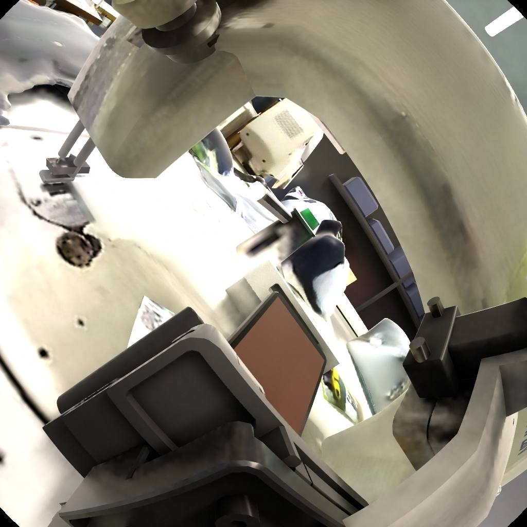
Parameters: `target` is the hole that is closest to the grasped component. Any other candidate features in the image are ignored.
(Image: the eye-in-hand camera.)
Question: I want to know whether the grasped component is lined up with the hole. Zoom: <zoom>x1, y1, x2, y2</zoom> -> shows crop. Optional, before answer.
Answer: <zoom>240, 270, 400, 430</zoom>
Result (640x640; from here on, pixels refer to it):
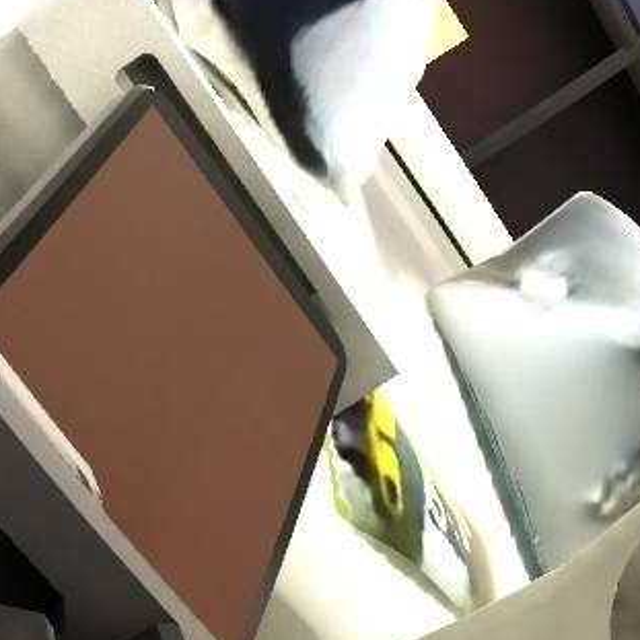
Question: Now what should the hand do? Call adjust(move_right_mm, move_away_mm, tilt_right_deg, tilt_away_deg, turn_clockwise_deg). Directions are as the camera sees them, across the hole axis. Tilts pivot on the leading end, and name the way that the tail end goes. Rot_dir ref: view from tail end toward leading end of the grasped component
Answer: adjust(-1.2, -1.4, 24, -11, 0)
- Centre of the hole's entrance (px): (231, 207)
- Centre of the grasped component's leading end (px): (243, 227)
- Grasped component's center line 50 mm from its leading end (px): (165, 373)
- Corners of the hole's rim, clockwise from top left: (111, 74), (150, 48), (343, 329), (305, 353)
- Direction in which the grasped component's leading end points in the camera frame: [0.39, -0.31, 0.87]
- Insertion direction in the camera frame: [0.06, -0.02, 1.00]
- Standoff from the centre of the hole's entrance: 13.8 mm
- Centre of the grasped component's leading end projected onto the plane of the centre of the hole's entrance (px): (238, 211)
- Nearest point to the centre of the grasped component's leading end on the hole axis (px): (236, 223)
